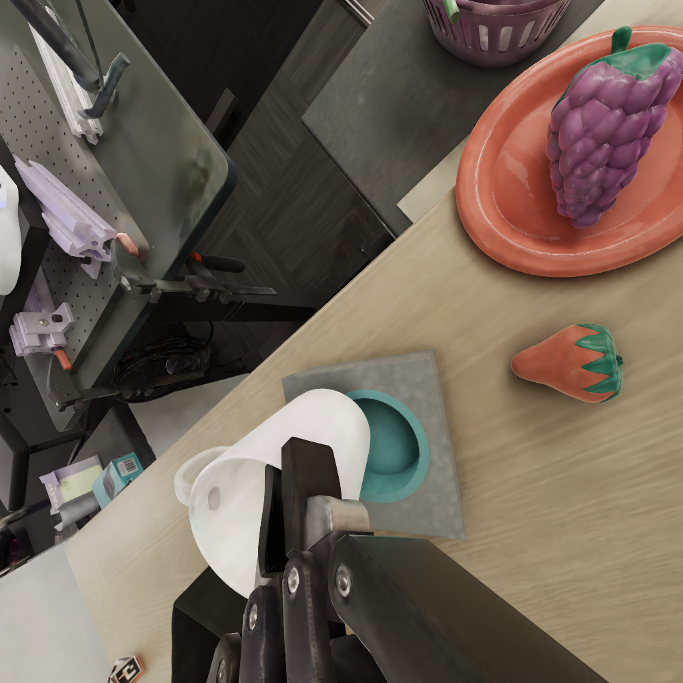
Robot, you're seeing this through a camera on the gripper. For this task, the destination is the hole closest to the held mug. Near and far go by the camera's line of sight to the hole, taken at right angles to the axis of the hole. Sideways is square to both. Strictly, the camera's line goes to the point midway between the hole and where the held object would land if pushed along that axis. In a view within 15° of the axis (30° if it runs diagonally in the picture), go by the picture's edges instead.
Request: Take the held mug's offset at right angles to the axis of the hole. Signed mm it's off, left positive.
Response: 29 mm

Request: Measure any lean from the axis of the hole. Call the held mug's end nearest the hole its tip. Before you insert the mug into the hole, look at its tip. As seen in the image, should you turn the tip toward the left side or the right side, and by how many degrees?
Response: The right side, 10 degrees
